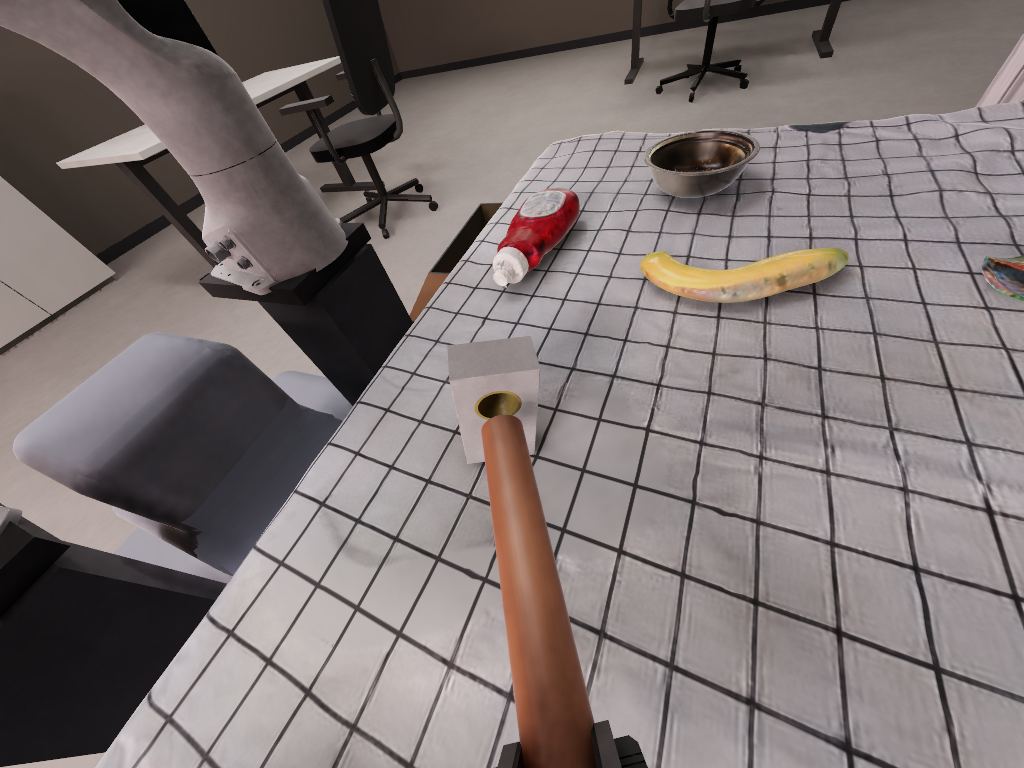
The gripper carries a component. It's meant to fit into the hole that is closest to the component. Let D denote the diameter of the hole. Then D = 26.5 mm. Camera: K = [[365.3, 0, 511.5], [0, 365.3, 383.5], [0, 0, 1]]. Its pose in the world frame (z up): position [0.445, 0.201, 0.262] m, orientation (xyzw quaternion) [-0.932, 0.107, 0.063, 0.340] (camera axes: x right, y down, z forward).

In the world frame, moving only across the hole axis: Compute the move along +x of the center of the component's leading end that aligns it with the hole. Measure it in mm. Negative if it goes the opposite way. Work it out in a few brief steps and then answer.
Move right ≈ 0.1 mm, along [0.99, 0.00, -0.12]
Move farther from the camera ≈ 0.3 mm, along [-0.12, 0.00, -0.99]
x: 0.1 × 0.99 + 0.3 × -0.12 = 0.1 mm
=> 0.1
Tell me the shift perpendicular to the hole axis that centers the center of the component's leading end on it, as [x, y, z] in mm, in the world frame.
[0.1, 0.0, -0.3]
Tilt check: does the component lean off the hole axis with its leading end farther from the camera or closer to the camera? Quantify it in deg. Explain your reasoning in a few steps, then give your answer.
If it were straight, the component would be seen about 56° from end-on
It's seen about 49° from end-on
Its tail end leans 56 - 49 = 7° closer to the camera, so its leading end points farther from the camera
=> 7 degrees farther
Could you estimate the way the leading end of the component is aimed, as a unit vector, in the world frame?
[-0.03, 0.99, -0.13]
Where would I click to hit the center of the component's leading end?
[501, 428]
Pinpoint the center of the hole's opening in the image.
[498, 406]
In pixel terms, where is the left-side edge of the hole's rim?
[478, 409]
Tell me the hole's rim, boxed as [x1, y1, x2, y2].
[477, 393, 518, 418]
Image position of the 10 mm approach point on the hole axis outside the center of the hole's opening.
[500, 418]
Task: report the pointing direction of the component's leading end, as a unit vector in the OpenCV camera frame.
[-0.16, -0.65, 0.74]
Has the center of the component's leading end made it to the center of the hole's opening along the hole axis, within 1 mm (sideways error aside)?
no
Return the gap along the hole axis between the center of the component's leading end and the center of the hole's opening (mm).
17.4
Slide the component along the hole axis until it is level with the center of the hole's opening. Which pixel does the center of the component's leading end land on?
[498, 406]
